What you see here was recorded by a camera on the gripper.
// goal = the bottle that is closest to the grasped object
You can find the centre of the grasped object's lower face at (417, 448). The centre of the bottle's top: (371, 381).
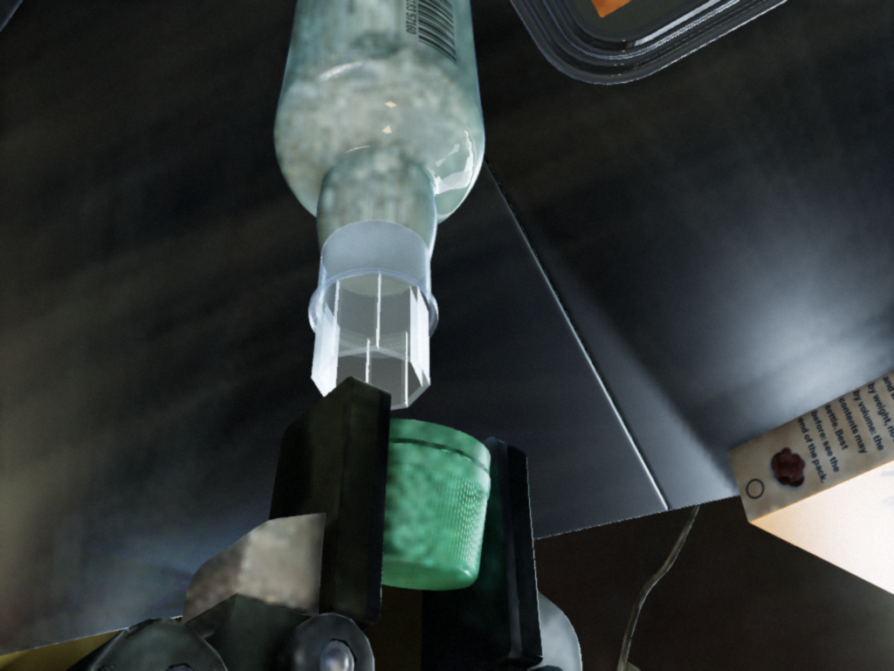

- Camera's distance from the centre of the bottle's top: 13.5 cm
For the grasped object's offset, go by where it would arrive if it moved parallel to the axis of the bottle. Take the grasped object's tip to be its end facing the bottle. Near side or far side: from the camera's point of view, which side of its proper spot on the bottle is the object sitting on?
Far side
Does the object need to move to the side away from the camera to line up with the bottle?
No
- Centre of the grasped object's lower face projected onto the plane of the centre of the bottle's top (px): (417, 392)
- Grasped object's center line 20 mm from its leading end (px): (398, 566)
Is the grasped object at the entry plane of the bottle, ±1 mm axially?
No
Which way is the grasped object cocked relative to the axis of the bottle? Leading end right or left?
Right
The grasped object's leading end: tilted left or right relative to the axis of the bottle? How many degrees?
Right, 9°
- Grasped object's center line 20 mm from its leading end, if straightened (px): (418, 560)
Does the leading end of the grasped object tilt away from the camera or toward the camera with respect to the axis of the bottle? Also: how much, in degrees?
Toward, 10°
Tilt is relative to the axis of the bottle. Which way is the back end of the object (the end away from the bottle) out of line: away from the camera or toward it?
Away from the camera
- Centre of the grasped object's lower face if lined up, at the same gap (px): (369, 438)
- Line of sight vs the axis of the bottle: 54°
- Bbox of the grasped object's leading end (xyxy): [345, 417, 490, 474]
